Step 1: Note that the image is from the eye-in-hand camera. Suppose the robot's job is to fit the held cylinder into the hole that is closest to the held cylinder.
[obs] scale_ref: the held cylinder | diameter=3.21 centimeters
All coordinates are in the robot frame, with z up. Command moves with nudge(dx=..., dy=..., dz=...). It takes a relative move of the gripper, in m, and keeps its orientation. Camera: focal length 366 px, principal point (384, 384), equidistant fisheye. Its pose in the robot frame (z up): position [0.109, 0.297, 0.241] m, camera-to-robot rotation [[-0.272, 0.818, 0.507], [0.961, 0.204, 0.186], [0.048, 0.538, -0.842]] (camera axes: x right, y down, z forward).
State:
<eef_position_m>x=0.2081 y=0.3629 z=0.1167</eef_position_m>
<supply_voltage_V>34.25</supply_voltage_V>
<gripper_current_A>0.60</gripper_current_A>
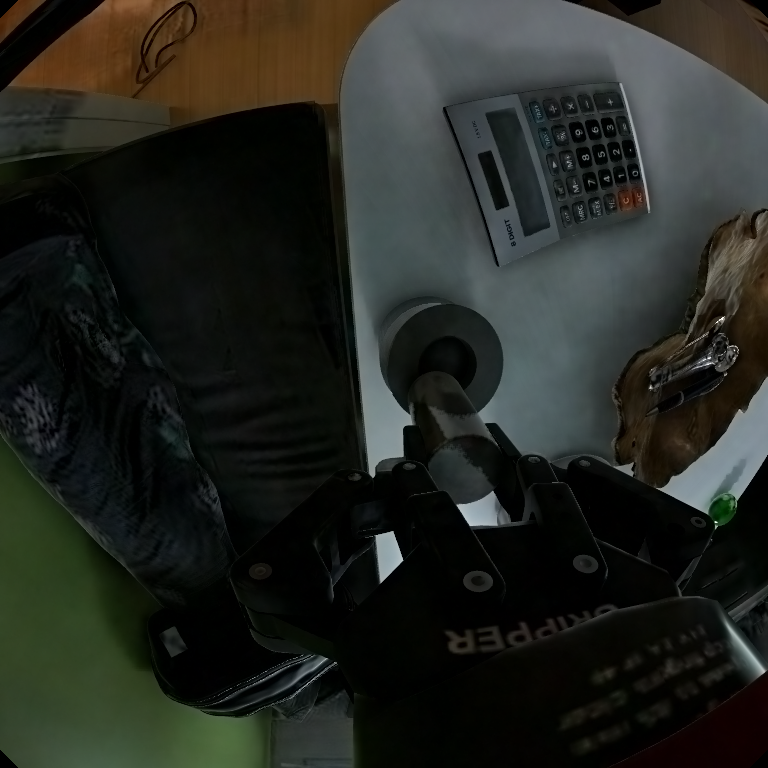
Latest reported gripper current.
0.60 A
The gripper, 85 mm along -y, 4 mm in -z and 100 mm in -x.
nudge(dx=-0.1000, dy=-0.0850, dz=-0.0040)
